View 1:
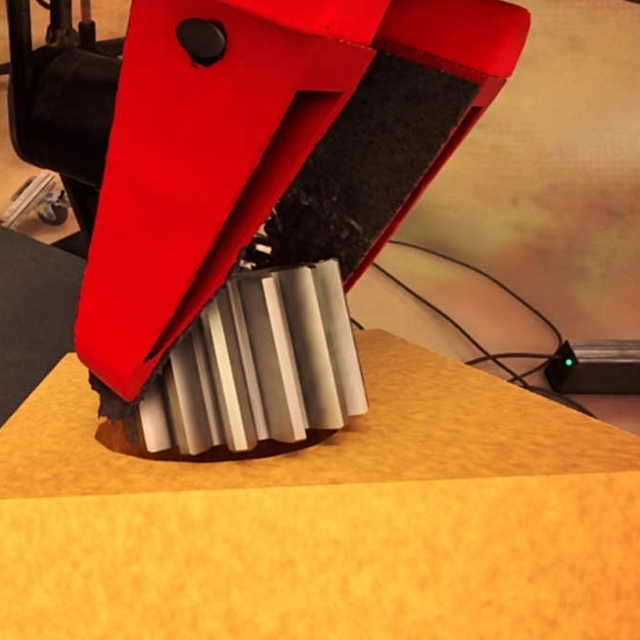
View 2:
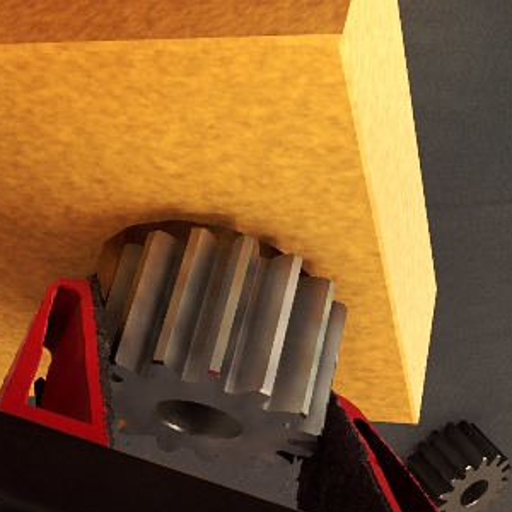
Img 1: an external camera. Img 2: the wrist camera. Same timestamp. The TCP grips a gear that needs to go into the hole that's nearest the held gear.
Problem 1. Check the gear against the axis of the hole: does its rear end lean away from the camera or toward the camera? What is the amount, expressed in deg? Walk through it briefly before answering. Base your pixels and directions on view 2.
Leading end at [231, 292]
20 mm back along its center line: [204, 392]
If it were straight, that would be at [205, 387]
The difference has a component of 5.9 px away from the camera
At about 2.77 px/mm, that's 5.9 / 2.77 = 2.1 mm
Its rear end leans asin(2.1 / 20) = 6° that way, so its leading end points toward the camera
Final answer: 6° away

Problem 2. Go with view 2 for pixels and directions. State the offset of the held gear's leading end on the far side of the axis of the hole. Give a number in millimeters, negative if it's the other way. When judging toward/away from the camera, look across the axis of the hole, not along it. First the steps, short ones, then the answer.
View 2: leading end at [231, 292], hole at [209, 297]
View 1: leading end at [242, 418], hole at [212, 424]
Let g be the gap along the axis, d the offset away from view 2's camera, and s the offset to the right in view 2
s ≈ 3.6 mm
In view 2 it looks -2.0 mm out along the axis: 0.84 g + 0.54 d - 0.01 s = -2.0
In view 1 it looks 5.5 mm across the axis (right is positive): -0.93 d - 0.36 s = 5.5
Solving: g = 2.4 mm, d = -7.3 mm
Final answer: -7.3

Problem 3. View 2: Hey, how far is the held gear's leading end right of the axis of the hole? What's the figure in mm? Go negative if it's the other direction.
3.6
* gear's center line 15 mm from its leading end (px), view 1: [225, 336]
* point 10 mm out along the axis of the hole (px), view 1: [206, 372]
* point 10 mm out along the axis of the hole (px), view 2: [197, 342]
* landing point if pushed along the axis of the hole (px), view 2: [234, 282]
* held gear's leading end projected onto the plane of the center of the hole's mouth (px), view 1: [244, 431]
